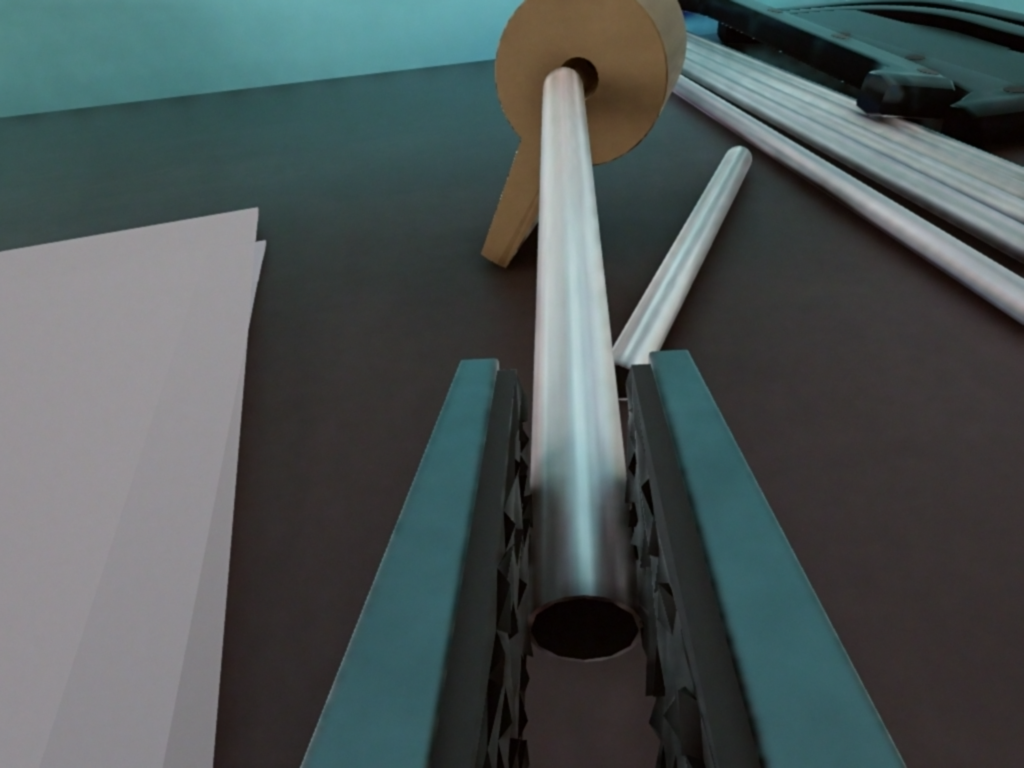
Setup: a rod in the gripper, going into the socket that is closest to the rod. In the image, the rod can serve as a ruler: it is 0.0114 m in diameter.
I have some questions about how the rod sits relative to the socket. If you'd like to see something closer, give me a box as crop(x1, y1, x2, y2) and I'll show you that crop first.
crop(490, 0, 640, 150)
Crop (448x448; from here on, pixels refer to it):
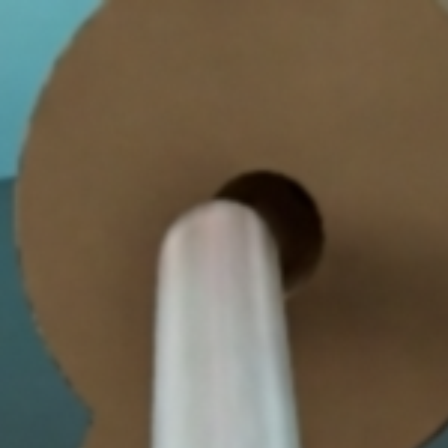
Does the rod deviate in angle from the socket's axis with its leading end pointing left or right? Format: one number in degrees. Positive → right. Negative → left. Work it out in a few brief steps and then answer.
Leading end at (218, 263)
30 mm back along its center line: (222, 369)
If it were straight, that would be at (129, 352)
The difference has a component of 90.2 px right
At about 11.32 px/mm, that's 90.2 / 11.32 = 8.0 mm
Its back end leans asin(8.0 / 30) = 15° that way, so its leading end points left
Answer: -15
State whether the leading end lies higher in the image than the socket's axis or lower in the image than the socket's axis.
lower
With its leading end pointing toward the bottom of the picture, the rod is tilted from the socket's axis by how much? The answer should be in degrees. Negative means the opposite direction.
-2
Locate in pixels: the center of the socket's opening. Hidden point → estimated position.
(262, 237)
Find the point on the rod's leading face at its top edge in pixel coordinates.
(220, 200)
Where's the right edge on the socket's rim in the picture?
(324, 242)
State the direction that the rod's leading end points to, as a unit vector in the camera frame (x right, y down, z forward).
[0.04, -0.63, 0.78]
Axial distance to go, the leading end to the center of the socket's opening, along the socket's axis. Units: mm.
7.2 mm
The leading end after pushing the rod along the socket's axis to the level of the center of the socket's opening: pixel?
(236, 244)
